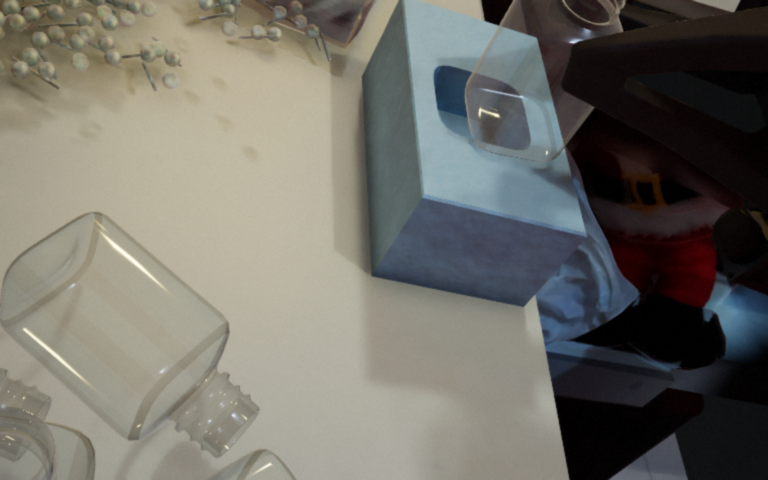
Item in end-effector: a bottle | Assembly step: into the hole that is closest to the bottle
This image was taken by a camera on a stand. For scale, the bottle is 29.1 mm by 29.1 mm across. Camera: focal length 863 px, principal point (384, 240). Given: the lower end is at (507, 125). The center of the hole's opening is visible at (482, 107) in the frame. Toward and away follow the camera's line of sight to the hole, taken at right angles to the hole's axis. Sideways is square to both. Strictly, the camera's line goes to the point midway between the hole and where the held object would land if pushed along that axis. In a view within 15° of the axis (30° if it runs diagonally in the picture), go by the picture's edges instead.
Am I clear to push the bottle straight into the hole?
Not yet. Swing the bottle's tail end 5 degrees to the far side, pivoting on its lower end. Turn it 2 degrees clockwise, as seen from its tail end. Shift the bottle 9 mm left and 2 mm to the far side. Then guide it straight in.
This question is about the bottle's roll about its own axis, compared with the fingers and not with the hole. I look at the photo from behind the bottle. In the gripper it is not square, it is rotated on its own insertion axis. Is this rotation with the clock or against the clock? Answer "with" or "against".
against
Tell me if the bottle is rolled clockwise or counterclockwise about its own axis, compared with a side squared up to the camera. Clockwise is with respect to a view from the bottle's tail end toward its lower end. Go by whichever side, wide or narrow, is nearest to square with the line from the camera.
counterclockwise
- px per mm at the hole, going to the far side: 1.9
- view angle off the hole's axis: 56 degrees
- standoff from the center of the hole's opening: 1 mm
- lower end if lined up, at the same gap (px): (484, 103)
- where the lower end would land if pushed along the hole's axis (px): (505, 128)
